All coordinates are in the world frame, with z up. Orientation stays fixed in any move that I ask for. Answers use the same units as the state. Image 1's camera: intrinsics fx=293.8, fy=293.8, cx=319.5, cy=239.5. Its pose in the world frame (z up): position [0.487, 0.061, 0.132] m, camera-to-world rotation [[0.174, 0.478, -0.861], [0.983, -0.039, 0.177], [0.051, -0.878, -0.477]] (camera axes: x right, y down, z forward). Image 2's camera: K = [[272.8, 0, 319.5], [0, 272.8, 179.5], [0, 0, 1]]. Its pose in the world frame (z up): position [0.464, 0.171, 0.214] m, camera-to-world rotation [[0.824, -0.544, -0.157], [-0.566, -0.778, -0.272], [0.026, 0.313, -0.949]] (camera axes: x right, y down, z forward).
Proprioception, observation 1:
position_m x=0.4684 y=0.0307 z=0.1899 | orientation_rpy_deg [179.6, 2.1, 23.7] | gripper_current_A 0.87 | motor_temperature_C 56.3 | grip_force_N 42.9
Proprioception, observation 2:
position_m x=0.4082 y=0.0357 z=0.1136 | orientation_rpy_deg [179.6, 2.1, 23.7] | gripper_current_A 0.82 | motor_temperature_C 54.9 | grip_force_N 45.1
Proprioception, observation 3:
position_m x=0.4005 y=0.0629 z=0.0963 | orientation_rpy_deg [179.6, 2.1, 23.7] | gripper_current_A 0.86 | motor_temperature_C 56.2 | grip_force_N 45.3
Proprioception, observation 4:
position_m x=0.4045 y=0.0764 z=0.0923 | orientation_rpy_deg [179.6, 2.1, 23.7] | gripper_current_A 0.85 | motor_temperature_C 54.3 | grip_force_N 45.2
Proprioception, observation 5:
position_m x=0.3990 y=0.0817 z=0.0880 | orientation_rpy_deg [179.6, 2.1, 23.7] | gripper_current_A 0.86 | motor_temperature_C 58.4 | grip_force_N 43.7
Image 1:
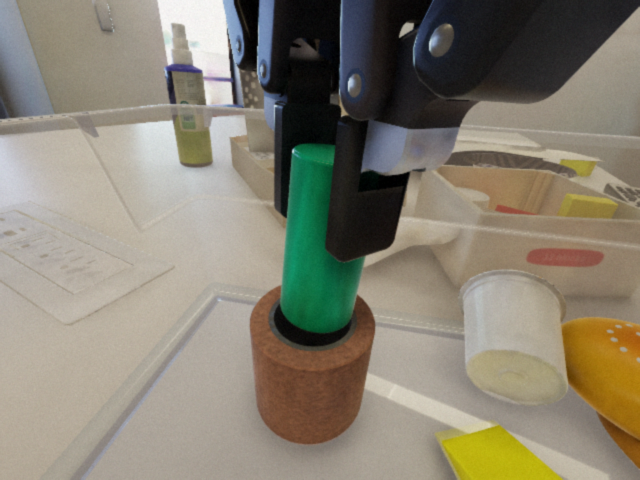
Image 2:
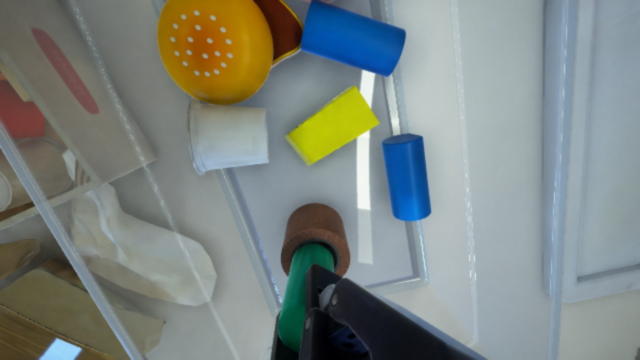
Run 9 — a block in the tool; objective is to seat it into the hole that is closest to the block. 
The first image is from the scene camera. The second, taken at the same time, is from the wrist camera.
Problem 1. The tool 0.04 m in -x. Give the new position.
x=0.3590 y=0.0817 z=0.0880

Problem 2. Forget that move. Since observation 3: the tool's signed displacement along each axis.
x=-0.0015 y=0.0188 z=-0.0083
